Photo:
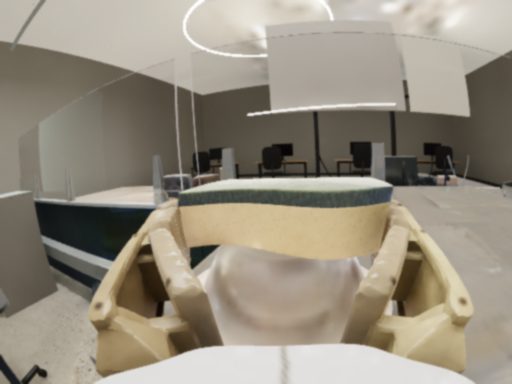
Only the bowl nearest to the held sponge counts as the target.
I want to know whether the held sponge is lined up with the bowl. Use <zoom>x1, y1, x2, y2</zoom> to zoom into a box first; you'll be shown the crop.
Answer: <zoom>170, 100, 430, 360</zoom>
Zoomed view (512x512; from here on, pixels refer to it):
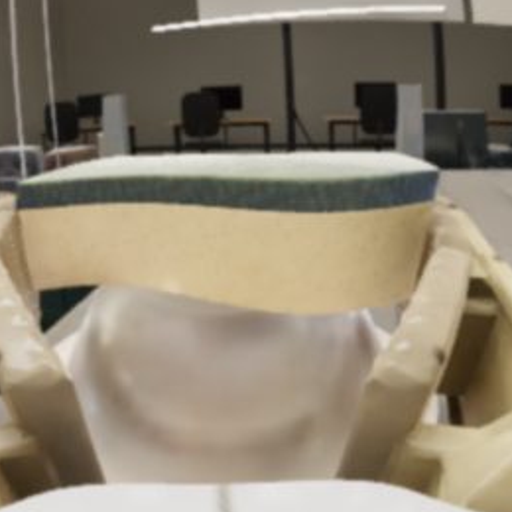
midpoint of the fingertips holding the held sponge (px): (217, 220)
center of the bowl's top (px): (225, 270)
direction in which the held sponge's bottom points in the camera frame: [0.06, 0.99, 0.12]
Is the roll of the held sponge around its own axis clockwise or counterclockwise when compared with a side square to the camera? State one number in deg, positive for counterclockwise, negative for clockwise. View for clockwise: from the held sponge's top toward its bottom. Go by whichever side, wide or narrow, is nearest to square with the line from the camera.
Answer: -14.9
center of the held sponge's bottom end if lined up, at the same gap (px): (224, 253)
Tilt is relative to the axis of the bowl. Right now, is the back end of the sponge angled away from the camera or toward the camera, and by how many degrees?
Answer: Away from the camera, 2.6 degrees
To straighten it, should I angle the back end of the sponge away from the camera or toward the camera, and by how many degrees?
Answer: Toward the camera, 2.6 degrees
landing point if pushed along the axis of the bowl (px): (224, 280)
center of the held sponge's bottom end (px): (223, 262)
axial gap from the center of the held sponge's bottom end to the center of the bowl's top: 6 mm
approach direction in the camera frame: [0.05, 0.99, 0.16]
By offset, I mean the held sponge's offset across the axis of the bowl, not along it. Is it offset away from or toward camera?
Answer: Toward
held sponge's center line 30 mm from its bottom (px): (220, 163)
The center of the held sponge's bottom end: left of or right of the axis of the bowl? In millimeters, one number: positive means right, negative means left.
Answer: 0
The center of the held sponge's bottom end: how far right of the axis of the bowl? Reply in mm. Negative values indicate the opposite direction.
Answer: 0
